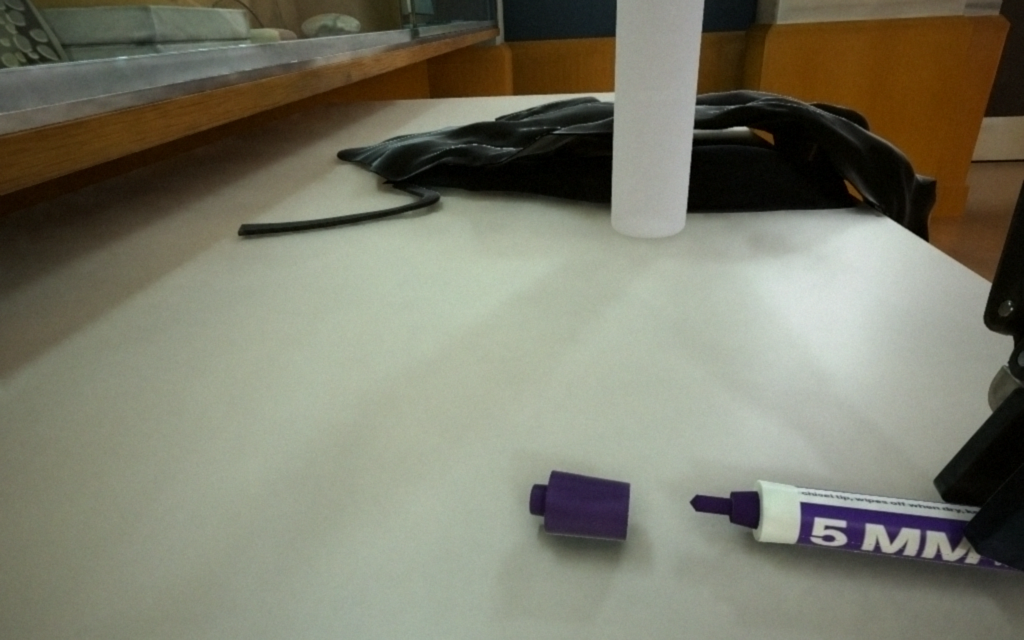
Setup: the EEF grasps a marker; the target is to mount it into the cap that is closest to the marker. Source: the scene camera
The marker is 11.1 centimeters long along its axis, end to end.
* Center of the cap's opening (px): (628, 511)
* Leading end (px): (689, 502)
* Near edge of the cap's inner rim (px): (628, 512)
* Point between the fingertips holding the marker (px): (987, 529)
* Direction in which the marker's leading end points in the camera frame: [-0.98, -0.07, 0.19]
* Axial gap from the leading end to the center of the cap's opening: 17.3 mm
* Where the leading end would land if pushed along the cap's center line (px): (630, 494)
